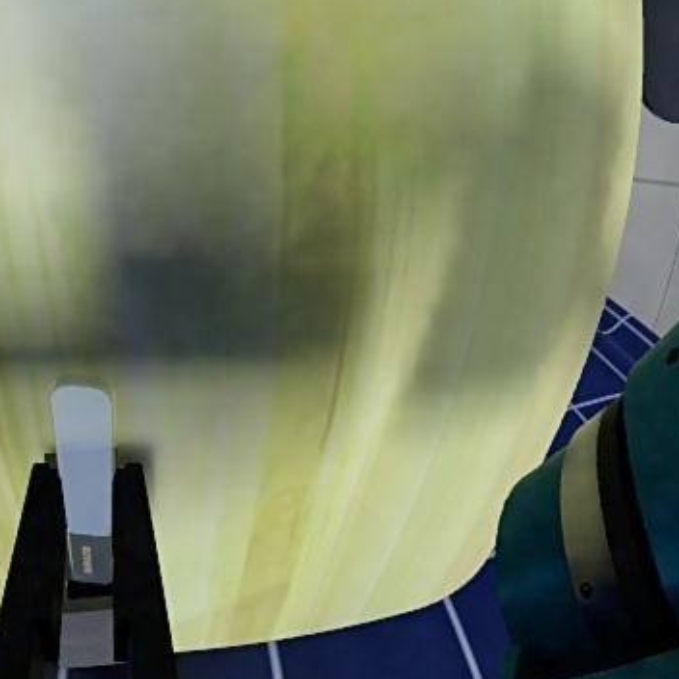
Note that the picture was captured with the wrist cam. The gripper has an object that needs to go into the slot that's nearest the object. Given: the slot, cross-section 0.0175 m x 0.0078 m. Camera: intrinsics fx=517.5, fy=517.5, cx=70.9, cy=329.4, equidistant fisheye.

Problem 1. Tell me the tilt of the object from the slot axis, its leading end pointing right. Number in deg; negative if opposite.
-1
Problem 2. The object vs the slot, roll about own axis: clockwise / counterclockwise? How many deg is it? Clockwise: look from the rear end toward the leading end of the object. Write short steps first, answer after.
Across its leading end, its midline runs from [73, 577] to [111, 580]
Matched to the slot, that would run from [73, 580] to [111, 577]
So it's rolled about 12° clockwise
Answer: 12 degrees clockwise
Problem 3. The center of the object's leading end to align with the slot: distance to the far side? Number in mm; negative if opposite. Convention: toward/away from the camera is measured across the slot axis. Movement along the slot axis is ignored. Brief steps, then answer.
Leading end at [92, 579], slot at [93, 587]
Gap along the axis ≈ 5.1 mm
Pushed straight in, it lands at [93, 587]
Its miss has a component of 0.5 px to the far side
Scale that way ≈ 2.49 px/mm
Offset = 0.5 / 2.49 = 0.2 mm
Answer: -0.2
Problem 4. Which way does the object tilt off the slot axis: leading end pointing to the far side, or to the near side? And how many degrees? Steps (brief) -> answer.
If it were straight, the object would be seen about 33° from end-on
It's seen about 25° from end-on
Its rear end leans 33 - 25 = 8° to the near side, so its leading end points to the far side
Answer: 8 degrees to the far side
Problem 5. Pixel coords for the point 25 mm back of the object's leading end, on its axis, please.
[90, 543]
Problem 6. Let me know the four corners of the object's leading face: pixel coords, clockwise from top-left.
[74, 573], [112, 577], [111, 584], [72, 580]
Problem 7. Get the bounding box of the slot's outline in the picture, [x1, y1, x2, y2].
[66, 575, 121, 599]
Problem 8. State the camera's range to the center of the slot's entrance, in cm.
17.7 cm
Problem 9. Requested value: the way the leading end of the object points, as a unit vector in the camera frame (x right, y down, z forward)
[0.05, 0.79, 0.61]
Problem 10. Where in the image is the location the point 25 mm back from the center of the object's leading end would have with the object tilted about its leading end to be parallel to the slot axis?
[87, 533]
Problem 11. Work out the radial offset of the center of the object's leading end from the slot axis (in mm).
0.3
